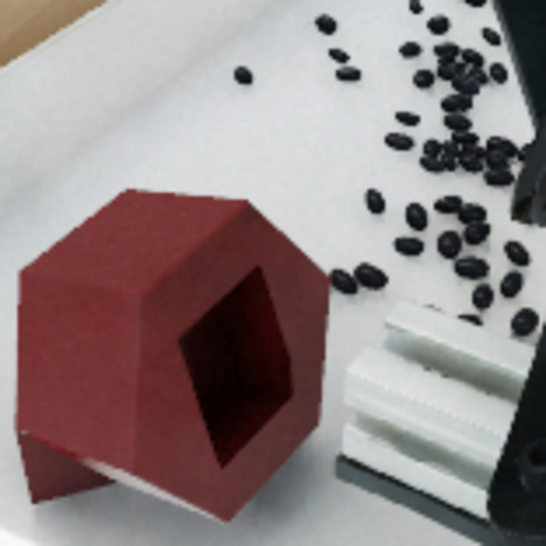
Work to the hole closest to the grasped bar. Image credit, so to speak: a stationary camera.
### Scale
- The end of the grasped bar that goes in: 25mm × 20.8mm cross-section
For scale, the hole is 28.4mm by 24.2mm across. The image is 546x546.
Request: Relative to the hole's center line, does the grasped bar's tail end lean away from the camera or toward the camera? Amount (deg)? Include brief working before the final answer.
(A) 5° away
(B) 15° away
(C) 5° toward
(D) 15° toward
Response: If it were straight, the grasped bar would be seen about 57° from end-on
It's seen about 72° from end-on
Its tail end leans 72 - 57 = 15° away from the camera, so its leading end points toward the camera
So: B
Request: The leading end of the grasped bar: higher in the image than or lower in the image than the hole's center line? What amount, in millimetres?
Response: Higher, 1.7 mm
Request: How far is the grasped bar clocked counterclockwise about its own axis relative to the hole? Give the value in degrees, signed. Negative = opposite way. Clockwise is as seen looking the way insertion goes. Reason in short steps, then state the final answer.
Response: Across its leading end, its midline runs from [335, 429] to [395, 348]
Matched to the hole, that would run from [335, 428] to [395, 349]
So it's rolled about 1° counterclockwise
So: 1
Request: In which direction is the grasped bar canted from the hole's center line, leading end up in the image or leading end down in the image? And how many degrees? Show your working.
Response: Leading end at [366, 387]
20 mm back along its center line: [475, 433]
If it were straight, that would be at [471, 412]
The difference has a component of 19.8 px down in the image
At about 6.5 px/mm, that's 19.8 / 6.5 = 3.0 mm
Its tail end leans asin(3.0 / 20) = 9° that way, so its leading end points up in the image
So: Up, 9°
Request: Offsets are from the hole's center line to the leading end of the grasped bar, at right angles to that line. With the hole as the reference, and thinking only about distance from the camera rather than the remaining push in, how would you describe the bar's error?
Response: Further from the camera than the target
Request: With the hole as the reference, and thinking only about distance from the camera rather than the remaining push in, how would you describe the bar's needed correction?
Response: Closer to the camera
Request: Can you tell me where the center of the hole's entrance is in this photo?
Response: [241, 367]
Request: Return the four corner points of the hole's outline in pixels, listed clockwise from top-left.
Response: [172, 343], [259, 263], [299, 388], [221, 470]
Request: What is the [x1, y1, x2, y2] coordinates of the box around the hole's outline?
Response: [172, 263, 299, 470]
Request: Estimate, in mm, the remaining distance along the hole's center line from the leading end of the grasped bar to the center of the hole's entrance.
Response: 24.6 mm
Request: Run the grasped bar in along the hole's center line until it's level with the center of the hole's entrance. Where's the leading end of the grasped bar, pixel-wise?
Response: [254, 360]
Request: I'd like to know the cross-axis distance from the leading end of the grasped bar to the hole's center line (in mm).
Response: 3.6 mm
